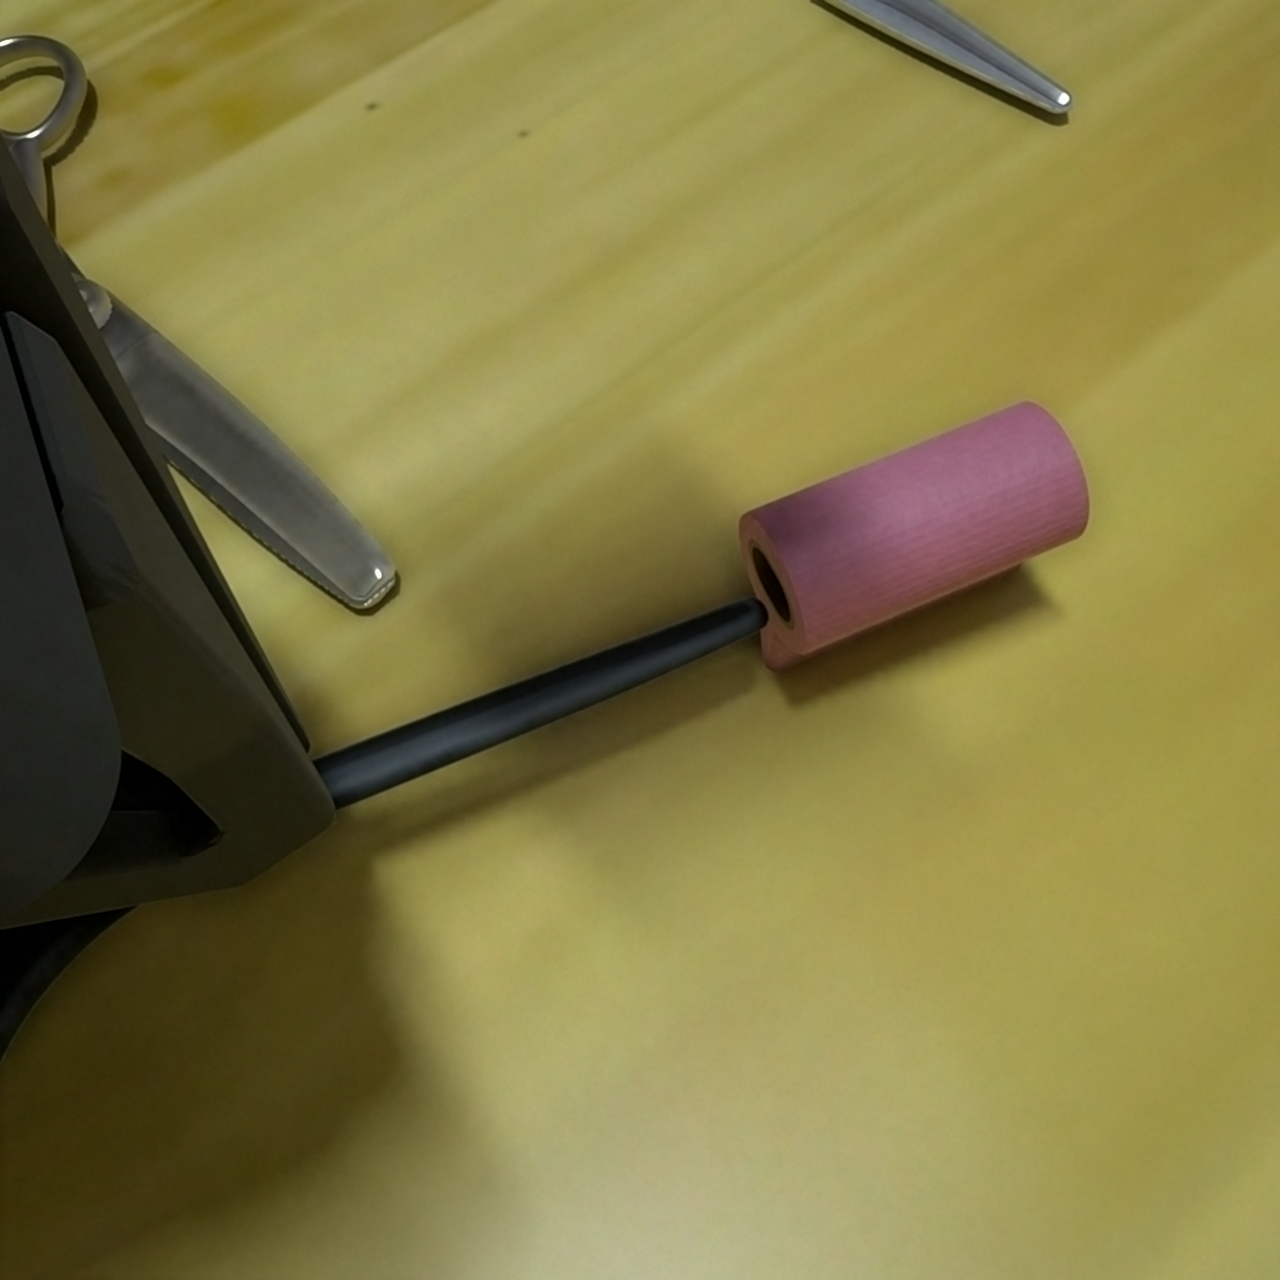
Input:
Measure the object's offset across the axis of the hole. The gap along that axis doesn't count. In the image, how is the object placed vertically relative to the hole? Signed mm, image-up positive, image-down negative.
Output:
-2.4 mm
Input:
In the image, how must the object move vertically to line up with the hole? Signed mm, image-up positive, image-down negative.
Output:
+2.4 mm
